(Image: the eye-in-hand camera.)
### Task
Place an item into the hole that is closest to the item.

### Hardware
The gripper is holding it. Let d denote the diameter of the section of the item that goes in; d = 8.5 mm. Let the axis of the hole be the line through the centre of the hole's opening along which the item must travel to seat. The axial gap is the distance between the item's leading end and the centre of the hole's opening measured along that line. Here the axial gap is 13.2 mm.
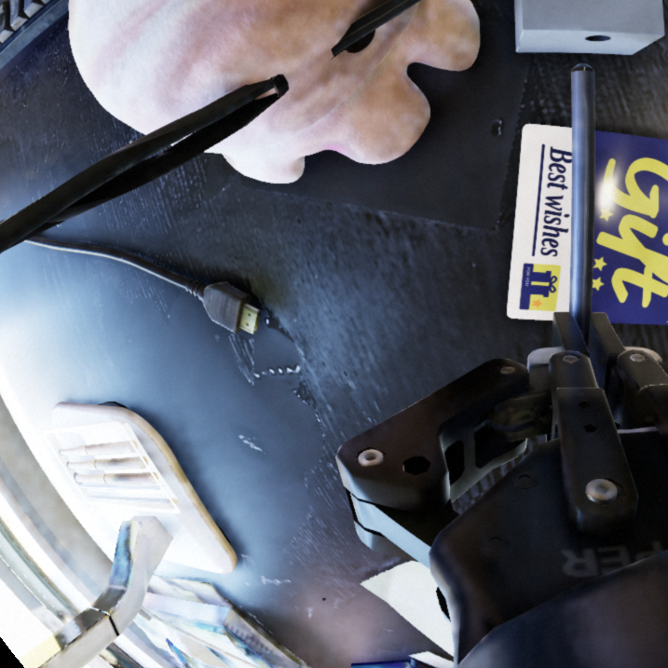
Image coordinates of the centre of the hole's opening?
x=597, y=38

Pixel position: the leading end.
x=582, y=63

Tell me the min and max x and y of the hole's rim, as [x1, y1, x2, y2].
[586, 35, 609, 41]

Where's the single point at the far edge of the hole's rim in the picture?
x=597, y=41

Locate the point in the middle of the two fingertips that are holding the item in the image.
x=577, y=334

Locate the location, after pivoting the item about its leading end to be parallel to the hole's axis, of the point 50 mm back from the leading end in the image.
x=585, y=199

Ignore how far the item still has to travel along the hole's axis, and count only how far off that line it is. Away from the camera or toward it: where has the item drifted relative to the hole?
Toward it

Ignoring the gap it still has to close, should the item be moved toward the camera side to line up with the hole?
No

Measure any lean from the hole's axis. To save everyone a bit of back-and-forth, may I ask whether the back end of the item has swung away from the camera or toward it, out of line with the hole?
Toward

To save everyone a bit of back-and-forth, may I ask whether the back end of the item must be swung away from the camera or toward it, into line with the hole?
Away

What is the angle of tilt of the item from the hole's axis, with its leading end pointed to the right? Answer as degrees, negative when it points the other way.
1
